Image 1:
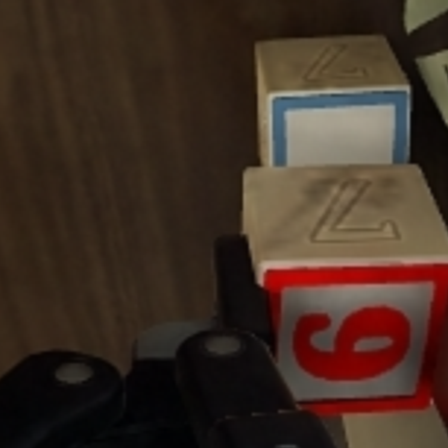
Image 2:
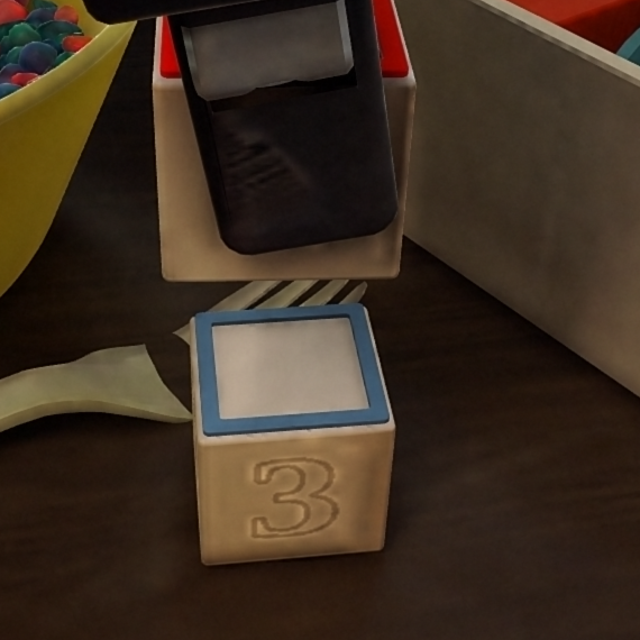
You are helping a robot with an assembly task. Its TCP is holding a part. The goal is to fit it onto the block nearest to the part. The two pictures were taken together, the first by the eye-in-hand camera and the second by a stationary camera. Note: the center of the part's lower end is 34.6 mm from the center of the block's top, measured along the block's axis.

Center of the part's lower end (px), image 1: (326, 238)
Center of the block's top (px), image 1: (340, 157)
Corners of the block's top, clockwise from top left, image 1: (271, 99), (410, 90), (404, 210), (274, 220)
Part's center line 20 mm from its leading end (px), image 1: (343, 305)
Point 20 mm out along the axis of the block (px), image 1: (357, 206)
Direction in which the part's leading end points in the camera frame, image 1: [-0.03, -0.49, 0.87]
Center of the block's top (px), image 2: (288, 363)
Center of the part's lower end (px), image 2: (276, 215)
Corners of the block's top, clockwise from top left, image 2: (192, 311), (363, 301), (392, 419), (202, 433)
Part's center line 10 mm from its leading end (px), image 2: (277, 153)
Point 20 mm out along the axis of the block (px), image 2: (289, 262)
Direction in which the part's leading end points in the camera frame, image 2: [-0.03, 0.80, 0.60]
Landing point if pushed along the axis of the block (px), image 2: (274, 400)
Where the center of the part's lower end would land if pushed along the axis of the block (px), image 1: (301, 146)
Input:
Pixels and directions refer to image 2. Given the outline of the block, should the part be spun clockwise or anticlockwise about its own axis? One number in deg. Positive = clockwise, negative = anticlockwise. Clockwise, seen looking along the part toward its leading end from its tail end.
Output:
-3
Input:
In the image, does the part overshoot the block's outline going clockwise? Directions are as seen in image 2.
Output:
Yes.
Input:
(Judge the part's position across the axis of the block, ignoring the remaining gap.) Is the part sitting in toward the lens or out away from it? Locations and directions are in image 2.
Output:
in
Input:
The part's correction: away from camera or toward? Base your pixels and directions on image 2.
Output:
Away from the camera.
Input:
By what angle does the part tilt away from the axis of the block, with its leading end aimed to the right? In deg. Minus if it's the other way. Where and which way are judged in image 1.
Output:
0
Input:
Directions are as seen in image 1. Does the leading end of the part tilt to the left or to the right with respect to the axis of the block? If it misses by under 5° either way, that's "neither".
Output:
neither
